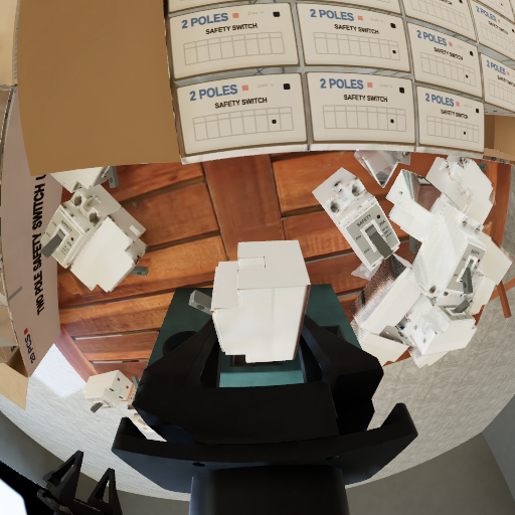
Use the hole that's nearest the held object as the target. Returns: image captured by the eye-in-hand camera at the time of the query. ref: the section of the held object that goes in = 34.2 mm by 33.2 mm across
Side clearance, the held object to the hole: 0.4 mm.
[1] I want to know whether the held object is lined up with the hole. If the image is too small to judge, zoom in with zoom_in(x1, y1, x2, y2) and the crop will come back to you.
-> zoom_in(200, 210, 400, 410)
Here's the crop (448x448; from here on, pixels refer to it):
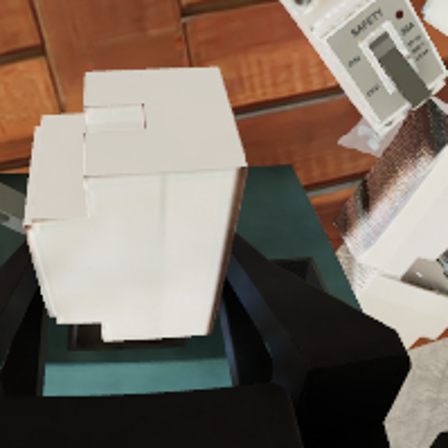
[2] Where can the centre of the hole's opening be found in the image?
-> (124, 306)
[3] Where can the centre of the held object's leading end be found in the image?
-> (153, 292)
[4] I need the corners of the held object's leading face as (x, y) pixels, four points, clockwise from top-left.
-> (101, 251), (198, 246), (211, 336), (103, 342)
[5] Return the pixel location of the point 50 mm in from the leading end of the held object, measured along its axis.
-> (155, 197)
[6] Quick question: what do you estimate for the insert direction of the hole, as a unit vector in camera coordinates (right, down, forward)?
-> [0.01, 0.89, 0.45]
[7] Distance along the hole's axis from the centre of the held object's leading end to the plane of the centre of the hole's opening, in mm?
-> 8.9 mm
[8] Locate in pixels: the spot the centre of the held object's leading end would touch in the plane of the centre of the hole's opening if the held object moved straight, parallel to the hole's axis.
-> (153, 311)
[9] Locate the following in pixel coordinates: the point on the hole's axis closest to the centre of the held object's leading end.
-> (123, 287)
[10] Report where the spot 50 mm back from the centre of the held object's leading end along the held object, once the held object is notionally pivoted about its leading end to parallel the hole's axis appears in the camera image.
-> (156, 162)
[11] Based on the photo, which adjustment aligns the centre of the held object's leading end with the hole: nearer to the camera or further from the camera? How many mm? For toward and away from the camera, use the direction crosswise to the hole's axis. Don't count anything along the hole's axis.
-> further, 2.4 mm
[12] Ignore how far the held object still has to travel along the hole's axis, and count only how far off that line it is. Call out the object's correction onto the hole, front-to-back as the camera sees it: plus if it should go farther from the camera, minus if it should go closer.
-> +2.4 mm
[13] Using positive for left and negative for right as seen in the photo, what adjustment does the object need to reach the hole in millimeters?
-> +9.7 mm
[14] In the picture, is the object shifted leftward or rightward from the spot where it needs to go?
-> It's shifted rightward.
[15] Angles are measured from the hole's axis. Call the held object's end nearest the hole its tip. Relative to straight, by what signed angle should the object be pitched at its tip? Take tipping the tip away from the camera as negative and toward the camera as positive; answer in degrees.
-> +16°
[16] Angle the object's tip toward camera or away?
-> toward
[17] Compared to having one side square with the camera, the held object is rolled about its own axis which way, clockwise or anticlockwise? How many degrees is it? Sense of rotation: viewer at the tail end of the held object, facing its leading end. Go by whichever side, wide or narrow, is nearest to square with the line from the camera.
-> anticlockwise, 5°
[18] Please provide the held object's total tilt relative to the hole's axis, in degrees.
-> 16°
